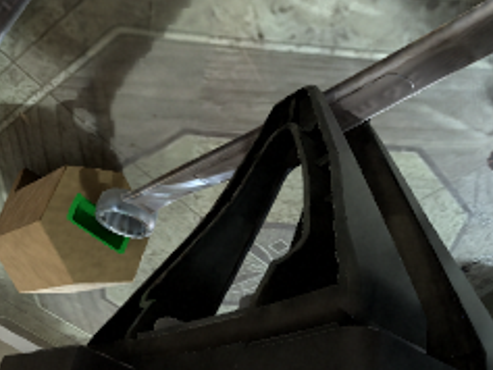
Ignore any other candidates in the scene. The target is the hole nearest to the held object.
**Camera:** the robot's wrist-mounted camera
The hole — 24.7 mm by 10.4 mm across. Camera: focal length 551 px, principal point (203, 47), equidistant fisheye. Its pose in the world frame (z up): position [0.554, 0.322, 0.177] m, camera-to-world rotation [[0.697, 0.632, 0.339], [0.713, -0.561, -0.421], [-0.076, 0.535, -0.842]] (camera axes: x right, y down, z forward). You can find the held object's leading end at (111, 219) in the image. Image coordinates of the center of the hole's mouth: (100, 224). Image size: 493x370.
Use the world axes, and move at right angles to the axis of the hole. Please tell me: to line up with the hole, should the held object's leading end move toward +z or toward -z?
+z

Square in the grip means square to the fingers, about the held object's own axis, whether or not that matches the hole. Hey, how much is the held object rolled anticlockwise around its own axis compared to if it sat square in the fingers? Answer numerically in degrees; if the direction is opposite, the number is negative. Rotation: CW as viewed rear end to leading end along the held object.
3

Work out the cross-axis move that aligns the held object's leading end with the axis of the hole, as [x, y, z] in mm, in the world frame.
[-1.9, -0.7, 2.8]

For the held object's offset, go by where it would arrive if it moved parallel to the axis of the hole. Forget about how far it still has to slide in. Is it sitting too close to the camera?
No

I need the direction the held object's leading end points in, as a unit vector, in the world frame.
[0.06, -0.97, -0.25]

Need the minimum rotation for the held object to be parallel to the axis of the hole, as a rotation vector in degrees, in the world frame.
[-1, 1, -3]

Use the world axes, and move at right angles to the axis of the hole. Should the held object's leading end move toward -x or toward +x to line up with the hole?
-x

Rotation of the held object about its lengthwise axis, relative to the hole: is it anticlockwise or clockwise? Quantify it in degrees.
4 deg anticlockwise

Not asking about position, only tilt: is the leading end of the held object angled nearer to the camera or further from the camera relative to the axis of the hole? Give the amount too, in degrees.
3 deg further

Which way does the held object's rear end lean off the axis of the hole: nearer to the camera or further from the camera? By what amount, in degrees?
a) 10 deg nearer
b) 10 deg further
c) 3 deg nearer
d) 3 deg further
c

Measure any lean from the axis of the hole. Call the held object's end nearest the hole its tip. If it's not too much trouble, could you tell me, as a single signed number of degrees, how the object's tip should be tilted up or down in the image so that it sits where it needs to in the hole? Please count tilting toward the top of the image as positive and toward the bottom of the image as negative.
+2°

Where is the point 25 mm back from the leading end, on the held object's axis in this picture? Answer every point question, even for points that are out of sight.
(145, 205)

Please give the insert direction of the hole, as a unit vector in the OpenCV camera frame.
[-0.68, 0.42, 0.61]

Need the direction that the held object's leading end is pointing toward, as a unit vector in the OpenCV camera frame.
[-0.63, 0.44, 0.64]

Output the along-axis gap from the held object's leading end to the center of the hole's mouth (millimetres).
3.4

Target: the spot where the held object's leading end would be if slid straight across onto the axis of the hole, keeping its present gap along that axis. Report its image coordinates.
(104, 223)

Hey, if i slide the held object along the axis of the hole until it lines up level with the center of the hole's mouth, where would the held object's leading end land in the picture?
(106, 221)

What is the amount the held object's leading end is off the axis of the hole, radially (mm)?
3.4
